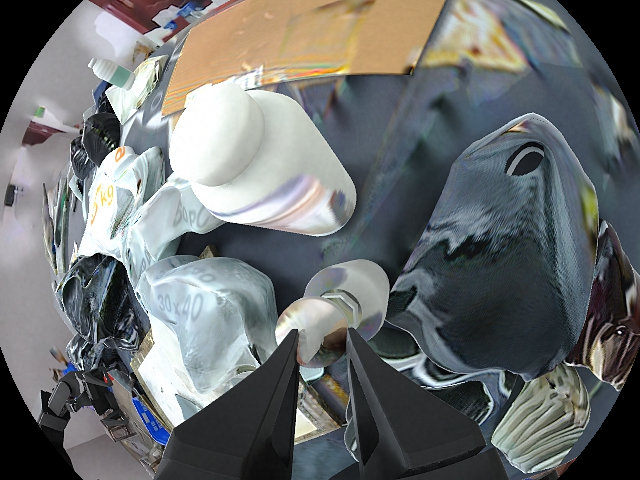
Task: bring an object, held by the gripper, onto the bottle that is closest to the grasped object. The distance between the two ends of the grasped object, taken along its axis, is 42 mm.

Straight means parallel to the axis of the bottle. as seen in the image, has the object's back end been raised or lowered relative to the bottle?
it's been raised.
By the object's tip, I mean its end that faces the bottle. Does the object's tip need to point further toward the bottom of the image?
No
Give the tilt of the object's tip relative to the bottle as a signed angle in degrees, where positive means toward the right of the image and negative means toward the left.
-13°
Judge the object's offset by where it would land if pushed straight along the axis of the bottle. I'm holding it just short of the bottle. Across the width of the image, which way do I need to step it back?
To the right.
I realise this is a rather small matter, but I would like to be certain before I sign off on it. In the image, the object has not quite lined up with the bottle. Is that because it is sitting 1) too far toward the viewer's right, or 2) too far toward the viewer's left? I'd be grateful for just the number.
2
